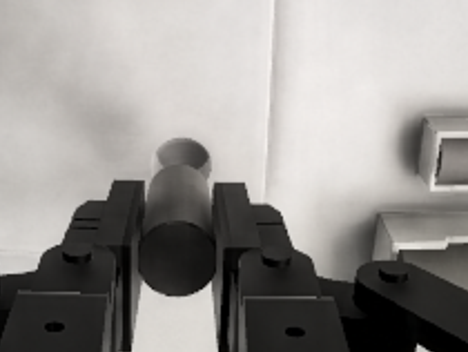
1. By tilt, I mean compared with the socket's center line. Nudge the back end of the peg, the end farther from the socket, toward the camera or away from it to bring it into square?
Away from it
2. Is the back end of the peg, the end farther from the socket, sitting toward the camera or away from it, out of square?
Toward the camera
